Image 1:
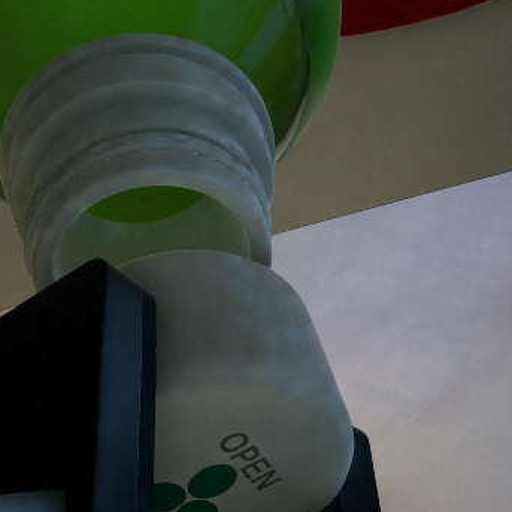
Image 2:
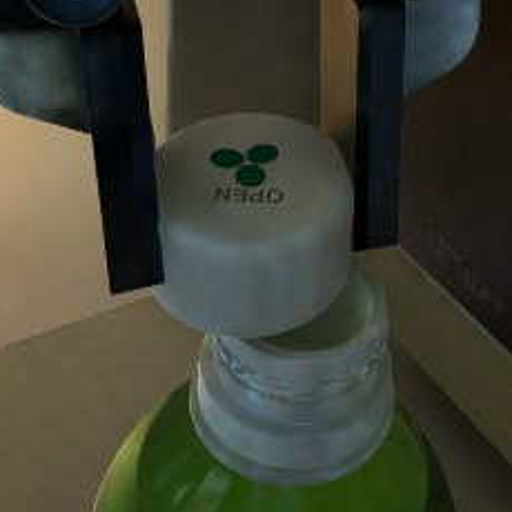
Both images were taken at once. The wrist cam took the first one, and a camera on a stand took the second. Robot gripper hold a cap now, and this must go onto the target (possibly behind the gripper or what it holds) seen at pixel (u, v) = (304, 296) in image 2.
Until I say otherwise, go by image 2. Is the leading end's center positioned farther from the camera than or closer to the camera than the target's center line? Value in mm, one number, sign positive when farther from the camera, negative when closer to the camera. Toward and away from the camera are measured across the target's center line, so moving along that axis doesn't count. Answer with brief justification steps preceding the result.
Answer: Image 2: leading end at x=249, y=261, target at x=304, y=296
Image 1: leading end at x=173, y=355, target at x=154, y=269
Let g be the gap along the axis, d the offset away from image 2's camera, and s the offset to the right in image 2
s ≈ -8.6 mm
In image 2 it looks 4.2 mm out along the axis: 0.72 g + 0.7 d + 0.03 s = 4.2
In image 1 it looks 0.7 mm across the axis (right is positive): -0.93 d - 0.38 s = 0.7
Solving: g = 3.5 mm, d = 2.8 mm
So: 2.8
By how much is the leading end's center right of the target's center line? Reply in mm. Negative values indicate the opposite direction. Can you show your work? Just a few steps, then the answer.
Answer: Leading end at x=249, y=261, target at x=304, y=296
Gap along the axis ≈ 3.6 mm
Pushed straight on, it lands at x=248, y=279
Its miss has a component of 57.6 px left
Scale that way ≈ 6.68 px/mm
Offset = 57.6 / 6.68 = 8.6 mm
So: -8.6
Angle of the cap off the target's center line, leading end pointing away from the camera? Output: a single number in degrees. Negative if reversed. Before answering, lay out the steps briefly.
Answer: If it were straight, the cap would be seen about 48° from end-on
It's seen about 45° from end-on
Its tail end leans 48 - 45 = 3° closer to the camera, so its leading end points farther from the camera
So: 3
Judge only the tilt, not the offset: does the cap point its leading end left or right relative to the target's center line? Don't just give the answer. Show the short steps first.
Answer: Leading end at x=249, y=261
10 mm back along its center line: x=249, y=211
If it were straight, that would be at x=253, y=209
The difference has a component of 3.3 px left
At about 7.01 px/mm, that's 3.3 / 7.01 = 0.5 mm
Its tail end leans asin(0.5 / 10) = 3° that way, so its leading end points right
So: Right
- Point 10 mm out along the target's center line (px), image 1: x=163, y=335
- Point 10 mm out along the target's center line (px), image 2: x=310, y=245
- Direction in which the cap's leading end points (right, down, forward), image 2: [-0.08, 0.84, 0.53]
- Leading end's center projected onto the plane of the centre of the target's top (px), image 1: x=169, y=332
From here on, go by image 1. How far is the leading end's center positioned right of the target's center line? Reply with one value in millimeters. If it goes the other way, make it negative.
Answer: 0.7
